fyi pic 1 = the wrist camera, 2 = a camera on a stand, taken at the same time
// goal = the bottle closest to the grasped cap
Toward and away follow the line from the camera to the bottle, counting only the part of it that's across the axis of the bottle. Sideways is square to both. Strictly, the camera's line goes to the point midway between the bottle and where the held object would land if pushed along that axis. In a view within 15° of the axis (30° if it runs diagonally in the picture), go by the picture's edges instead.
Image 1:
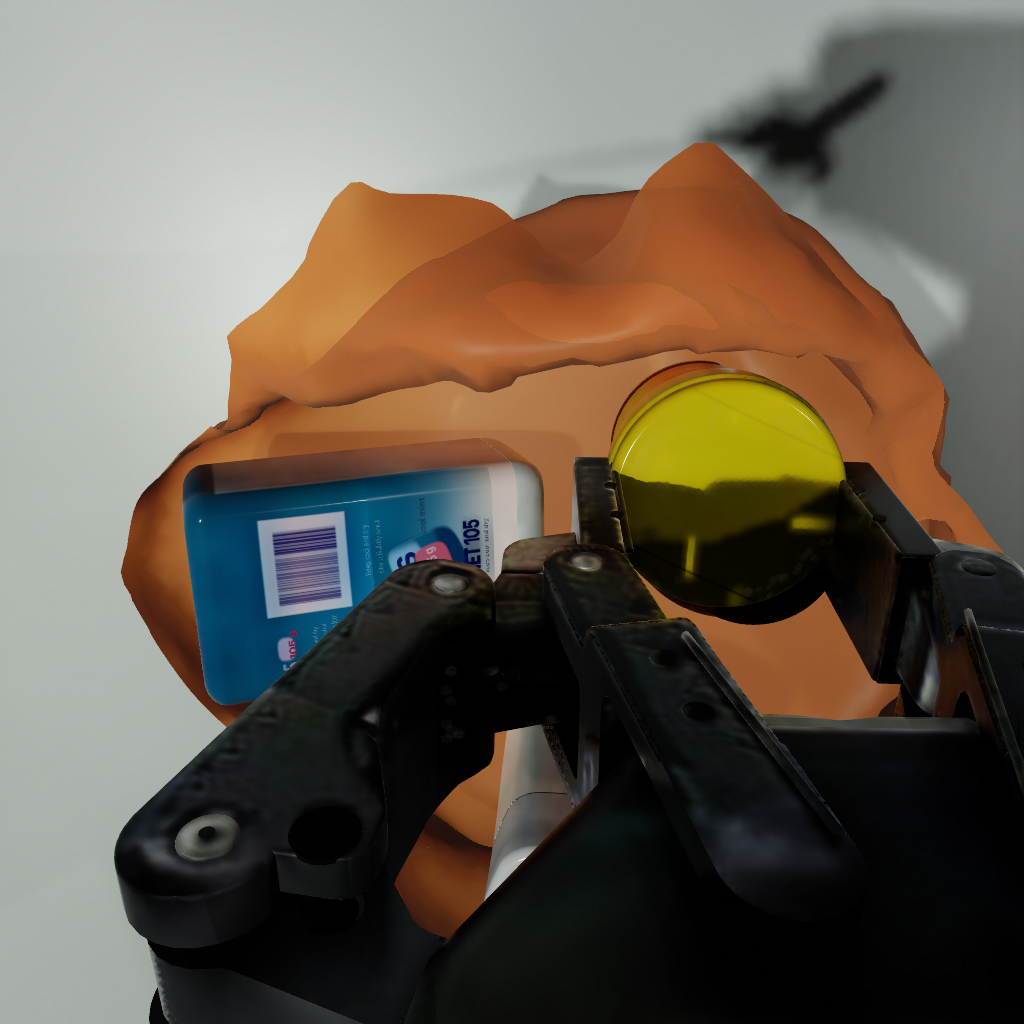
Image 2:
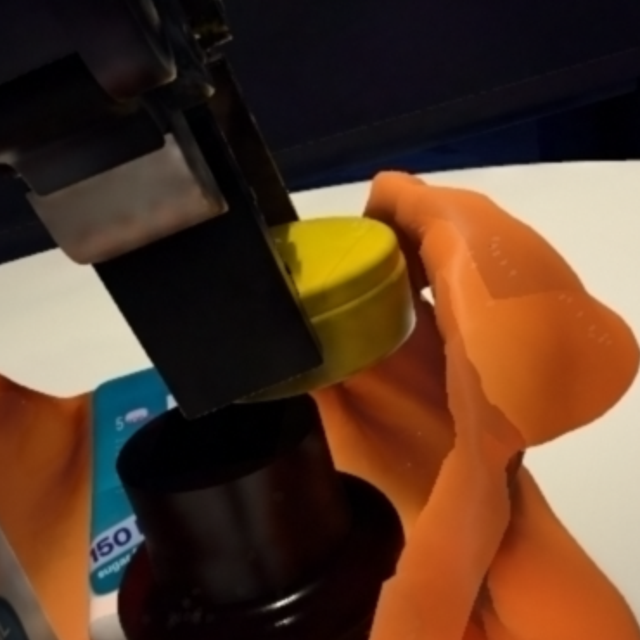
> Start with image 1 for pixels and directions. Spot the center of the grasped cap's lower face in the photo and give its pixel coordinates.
(715, 477)

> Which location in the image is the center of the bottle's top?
(756, 546)

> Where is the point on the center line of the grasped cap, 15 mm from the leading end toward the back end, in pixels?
(727, 499)

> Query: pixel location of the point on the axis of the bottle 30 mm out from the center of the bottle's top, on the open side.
(790, 600)

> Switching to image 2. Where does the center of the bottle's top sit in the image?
(218, 433)

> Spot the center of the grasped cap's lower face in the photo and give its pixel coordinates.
(298, 341)

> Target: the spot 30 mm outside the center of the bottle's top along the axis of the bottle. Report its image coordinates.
(157, 256)

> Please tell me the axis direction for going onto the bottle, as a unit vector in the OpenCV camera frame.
[0.18, 0.87, 0.47]

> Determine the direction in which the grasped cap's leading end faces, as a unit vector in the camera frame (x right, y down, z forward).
[0.20, 0.86, 0.47]

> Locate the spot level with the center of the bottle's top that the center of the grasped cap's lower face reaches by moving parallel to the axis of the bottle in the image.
(310, 384)

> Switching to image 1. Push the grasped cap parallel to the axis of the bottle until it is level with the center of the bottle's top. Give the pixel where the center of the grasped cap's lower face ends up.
(709, 467)

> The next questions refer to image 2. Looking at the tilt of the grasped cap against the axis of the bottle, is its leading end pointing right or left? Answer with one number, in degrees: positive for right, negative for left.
1

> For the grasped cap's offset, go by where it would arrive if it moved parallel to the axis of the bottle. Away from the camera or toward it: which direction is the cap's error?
Away from the camera.

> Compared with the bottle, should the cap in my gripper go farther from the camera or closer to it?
It should go closer to the camera.

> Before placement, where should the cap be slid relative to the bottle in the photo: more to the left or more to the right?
It should be slid more to the left.
